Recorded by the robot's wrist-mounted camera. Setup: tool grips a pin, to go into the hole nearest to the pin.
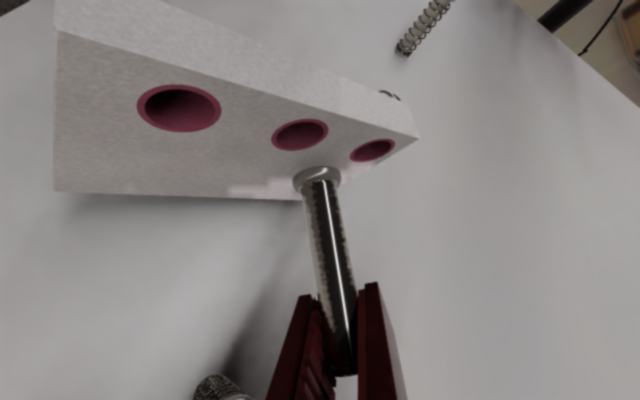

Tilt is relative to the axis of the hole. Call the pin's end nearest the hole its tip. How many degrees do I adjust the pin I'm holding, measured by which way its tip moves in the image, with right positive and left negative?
-3.2°
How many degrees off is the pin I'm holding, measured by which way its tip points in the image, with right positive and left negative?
3.2°
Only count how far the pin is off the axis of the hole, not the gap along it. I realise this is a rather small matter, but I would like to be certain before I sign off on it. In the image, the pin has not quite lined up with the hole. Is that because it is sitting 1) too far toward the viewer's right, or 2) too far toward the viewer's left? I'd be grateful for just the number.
1
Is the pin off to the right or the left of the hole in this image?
The right
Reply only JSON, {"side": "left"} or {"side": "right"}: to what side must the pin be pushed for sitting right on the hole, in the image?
{"side": "left"}
